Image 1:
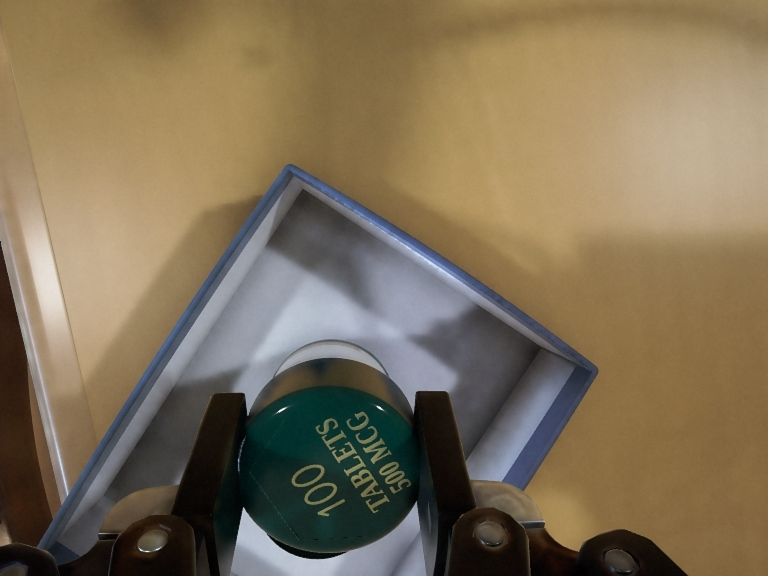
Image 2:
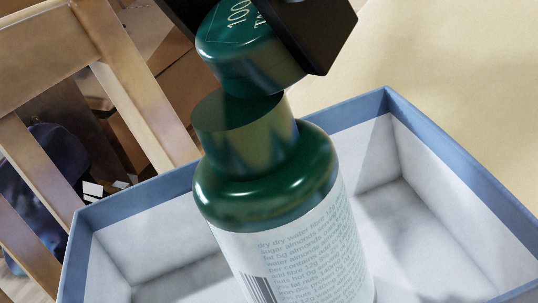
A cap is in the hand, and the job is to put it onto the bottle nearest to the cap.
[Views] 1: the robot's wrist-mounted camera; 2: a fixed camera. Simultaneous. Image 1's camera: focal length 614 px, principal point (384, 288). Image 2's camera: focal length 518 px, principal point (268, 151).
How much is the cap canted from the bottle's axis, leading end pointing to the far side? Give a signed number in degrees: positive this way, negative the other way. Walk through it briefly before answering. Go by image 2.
Leading end at (276, 54)
10 mm back along its center line: (261, 30)
If it were straight, that would be at (266, 25)
The difference has a component of 1.6 px to the near side
At about 1.17 px/mm, that's 1.6 / 1.17 = 1.4 mm
Its rear end leans asin(1.4 / 10) = 8° that way, so its leading end points to the far side
Answer: 8
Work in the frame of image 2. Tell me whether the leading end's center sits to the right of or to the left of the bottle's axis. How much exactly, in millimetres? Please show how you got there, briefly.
Leading end at (276, 54), bottle at (236, 102)
Gap along the axis ≈ 6.9 mm
Pushed straight on, it lands at (282, 73)
Its miss has a component of 52.7 px right
Scale that way ≈ 3.14 px/mm
Offset = 52.7 / 3.14 = 16.8 mm
Answer: 16.8 mm right
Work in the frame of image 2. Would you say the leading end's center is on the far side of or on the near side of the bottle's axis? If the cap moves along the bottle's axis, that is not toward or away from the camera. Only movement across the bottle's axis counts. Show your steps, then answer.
Image 2: leading end at (276, 54), bottle at (236, 102)
Image 1: leading end at (331, 433), bottle at (318, 498)
Let g be the gap along the axis, d the offset away from image 2's camera, and s the offset to the right in image 2
s ≈ 16.8 mm
In image 2 it looks 9.4 mm out along the axis: 0.89 g + 0.45 d - 0.03 s = 9.4
In image 1 it looks 1.1 mm across the axis (right is positive): -0.87 d + 0.49 s = 1.1
Solving: g = 7.0 mm, d = 8.2 mm
Answer: Far side
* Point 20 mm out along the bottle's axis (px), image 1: (313, 535)
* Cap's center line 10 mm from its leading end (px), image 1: (330, 457)
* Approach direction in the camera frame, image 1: [-0.05, -0.06, 1.00]
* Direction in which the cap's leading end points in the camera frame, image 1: [-0.05, -0.28, 0.96]
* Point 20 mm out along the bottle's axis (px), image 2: (213, 45)
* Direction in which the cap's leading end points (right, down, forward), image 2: [0.44, 0.63, 0.64]
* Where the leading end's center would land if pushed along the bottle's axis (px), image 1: (332, 425)
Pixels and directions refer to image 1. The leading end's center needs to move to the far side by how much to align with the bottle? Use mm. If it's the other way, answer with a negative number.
18.6
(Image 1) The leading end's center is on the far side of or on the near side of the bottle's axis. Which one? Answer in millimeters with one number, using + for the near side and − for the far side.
18.6
